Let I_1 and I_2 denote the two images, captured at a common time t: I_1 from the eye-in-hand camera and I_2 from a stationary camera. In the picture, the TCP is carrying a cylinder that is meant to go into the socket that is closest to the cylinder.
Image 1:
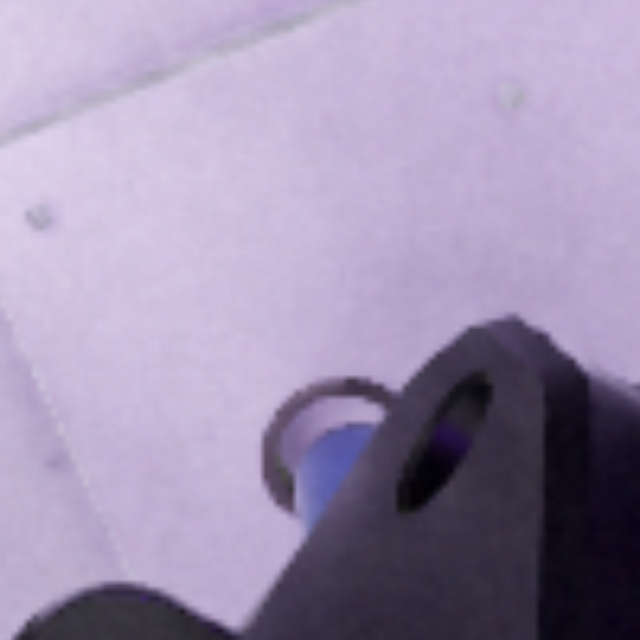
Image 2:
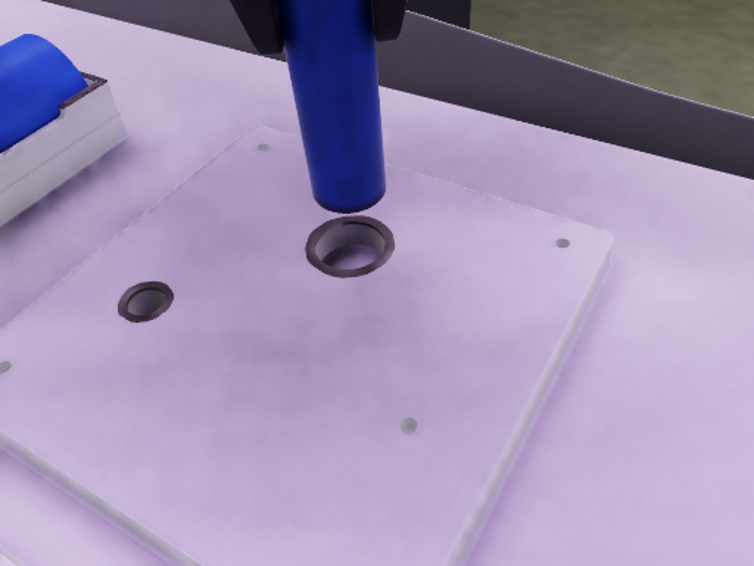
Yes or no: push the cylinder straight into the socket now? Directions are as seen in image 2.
No. Swing the cylinder's tail end 4° farther from the camera, pivoting on its leading end. Move the cylinder 1.4 mm left and 4.0 mm farther from the camera. Then slide it straight in.
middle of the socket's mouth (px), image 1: (342,456)
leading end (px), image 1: (359,483)
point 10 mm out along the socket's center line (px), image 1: (347,485)
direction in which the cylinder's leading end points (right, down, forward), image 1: [-0.15, -0.19, 0.97]
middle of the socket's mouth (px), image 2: (349,244)
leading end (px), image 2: (349,189)
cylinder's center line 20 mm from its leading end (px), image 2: (339,112)
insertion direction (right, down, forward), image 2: [0.06, 0.69, 0.72]
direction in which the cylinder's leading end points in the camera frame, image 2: [0.07, 0.64, 0.76]
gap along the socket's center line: 19.7 mm
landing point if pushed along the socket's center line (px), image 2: (357,255)
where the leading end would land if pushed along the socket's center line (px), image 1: (349,427)
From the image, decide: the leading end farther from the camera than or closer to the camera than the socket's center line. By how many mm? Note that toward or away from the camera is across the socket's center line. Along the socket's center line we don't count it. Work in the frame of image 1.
4.0 mm closer
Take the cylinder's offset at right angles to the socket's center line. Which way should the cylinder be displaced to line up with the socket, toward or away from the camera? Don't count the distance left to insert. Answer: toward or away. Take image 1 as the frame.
away
